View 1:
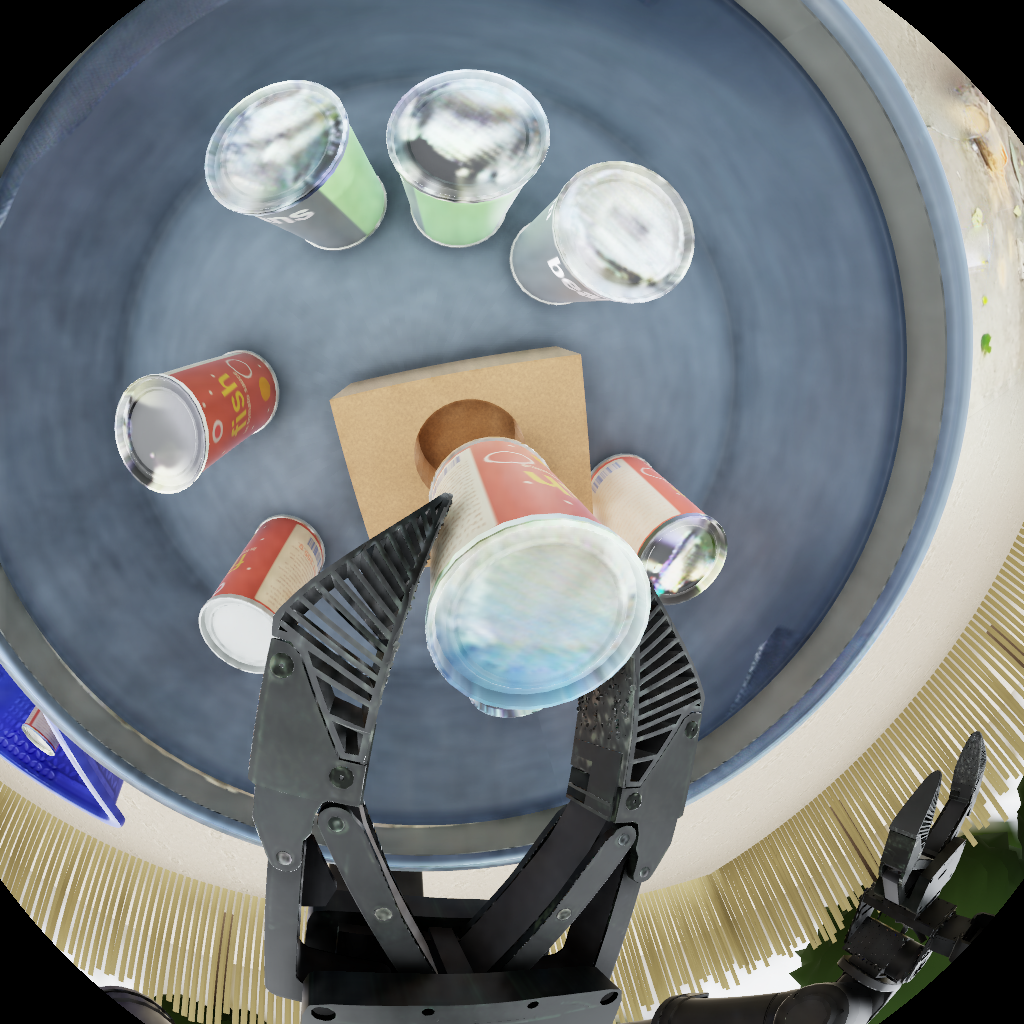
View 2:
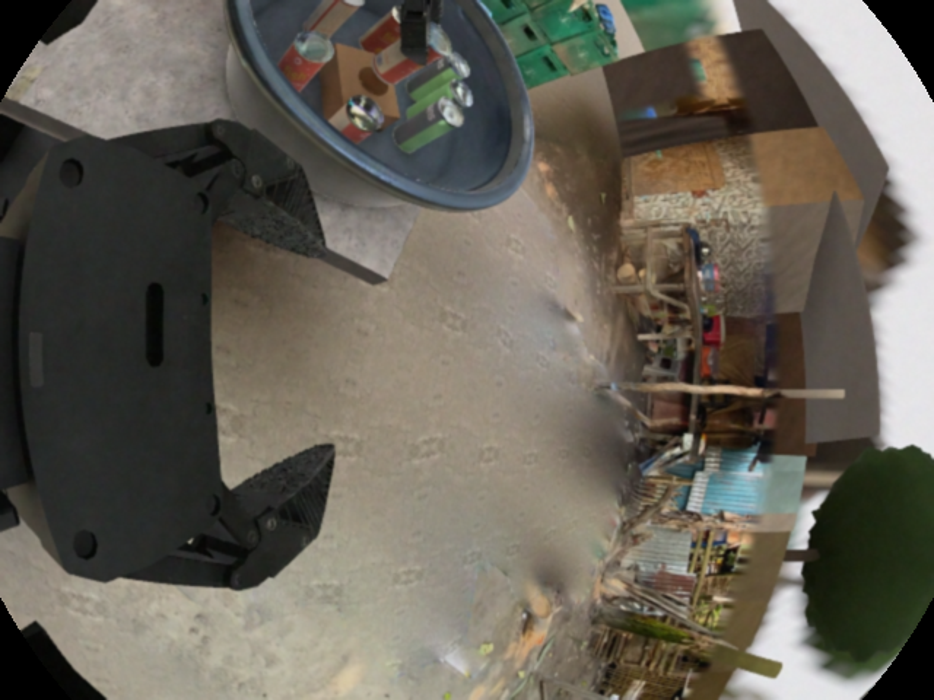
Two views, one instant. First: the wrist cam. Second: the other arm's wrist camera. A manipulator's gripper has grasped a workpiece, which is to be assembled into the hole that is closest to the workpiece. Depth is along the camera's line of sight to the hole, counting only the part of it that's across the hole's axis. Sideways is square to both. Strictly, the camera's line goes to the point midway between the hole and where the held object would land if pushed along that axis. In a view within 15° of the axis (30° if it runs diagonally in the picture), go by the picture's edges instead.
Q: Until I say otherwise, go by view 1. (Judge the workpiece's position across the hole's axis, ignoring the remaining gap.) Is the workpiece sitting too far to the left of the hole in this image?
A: No
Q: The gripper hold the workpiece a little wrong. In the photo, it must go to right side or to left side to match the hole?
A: Left side
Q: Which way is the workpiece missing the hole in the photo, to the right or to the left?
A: It's missing it to the right.
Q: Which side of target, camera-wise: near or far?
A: Far.
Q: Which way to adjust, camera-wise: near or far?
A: Near.
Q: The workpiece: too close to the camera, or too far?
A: Too far
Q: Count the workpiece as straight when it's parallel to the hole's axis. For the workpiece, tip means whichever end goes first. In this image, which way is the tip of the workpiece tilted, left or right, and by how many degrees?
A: Left, 2.3 degrees
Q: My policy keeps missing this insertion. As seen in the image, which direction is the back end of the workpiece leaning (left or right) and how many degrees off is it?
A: Right, 2.3 degrees
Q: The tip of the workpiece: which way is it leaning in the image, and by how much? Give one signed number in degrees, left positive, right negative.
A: 2.3°
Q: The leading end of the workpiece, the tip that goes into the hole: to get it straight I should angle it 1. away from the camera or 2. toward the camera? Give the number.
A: 2
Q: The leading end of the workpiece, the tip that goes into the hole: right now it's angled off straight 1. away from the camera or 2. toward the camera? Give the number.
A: 1
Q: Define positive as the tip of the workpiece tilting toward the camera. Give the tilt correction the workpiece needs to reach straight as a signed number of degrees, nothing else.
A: 5.3
